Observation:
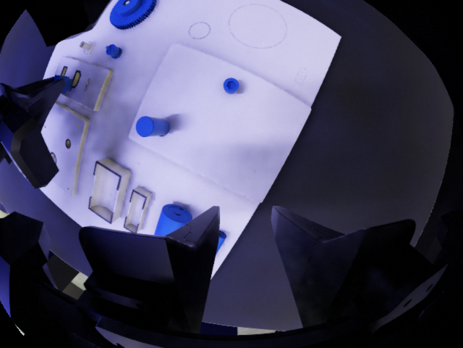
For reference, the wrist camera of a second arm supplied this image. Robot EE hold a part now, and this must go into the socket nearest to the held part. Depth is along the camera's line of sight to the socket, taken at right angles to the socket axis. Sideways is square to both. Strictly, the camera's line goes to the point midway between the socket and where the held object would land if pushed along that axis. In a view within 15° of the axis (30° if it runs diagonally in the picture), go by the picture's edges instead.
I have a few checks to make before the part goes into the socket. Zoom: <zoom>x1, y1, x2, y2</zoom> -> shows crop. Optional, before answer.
<zoom>20, 20, 120, 120</zoom>
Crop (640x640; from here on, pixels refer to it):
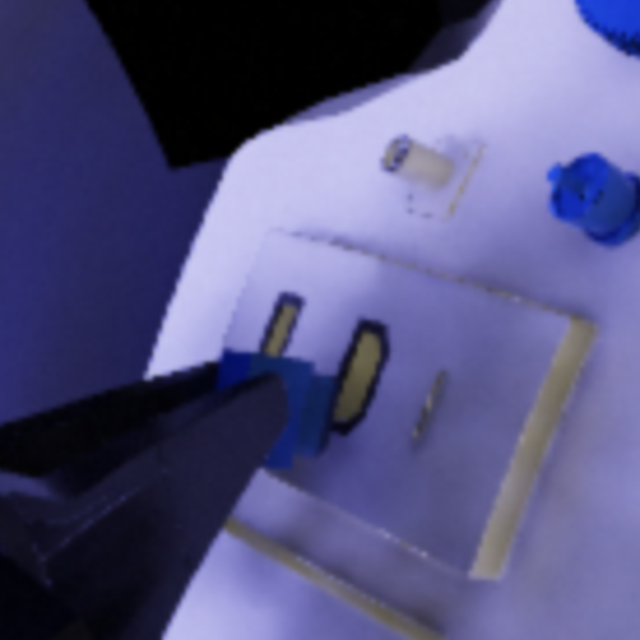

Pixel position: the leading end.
[323, 416]

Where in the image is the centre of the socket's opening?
[357, 378]

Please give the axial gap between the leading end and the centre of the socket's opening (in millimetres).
5.4 mm

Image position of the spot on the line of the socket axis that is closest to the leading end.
[338, 374]

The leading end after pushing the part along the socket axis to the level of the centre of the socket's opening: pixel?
[341, 419]

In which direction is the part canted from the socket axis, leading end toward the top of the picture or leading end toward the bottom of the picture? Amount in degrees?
Up, 4 degrees

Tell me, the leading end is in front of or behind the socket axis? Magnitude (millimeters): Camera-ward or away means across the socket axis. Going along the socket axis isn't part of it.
Behind, 0.9 mm

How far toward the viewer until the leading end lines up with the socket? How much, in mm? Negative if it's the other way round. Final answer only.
0.9

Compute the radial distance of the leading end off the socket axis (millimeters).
8.7 mm
